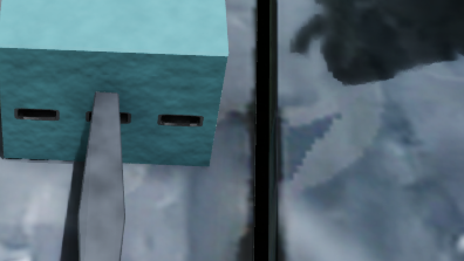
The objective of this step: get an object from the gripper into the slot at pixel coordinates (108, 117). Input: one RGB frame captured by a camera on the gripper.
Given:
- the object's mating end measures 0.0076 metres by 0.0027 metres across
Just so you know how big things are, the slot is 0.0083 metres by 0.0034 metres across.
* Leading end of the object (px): (106, 93)
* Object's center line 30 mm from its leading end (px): (101, 219)
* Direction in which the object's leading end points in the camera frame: [0.07, -0.74, 0.67]

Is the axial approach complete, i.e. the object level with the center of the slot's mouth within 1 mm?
Yes
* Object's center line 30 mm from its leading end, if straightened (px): (103, 217)
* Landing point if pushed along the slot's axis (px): (106, 92)

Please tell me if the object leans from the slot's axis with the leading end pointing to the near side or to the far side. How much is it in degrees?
Near side, 1°

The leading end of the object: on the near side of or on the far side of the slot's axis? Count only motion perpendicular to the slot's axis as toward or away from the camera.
Near side

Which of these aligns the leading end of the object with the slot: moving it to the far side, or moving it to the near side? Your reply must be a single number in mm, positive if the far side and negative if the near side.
9

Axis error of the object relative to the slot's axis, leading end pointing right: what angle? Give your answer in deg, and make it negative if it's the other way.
1
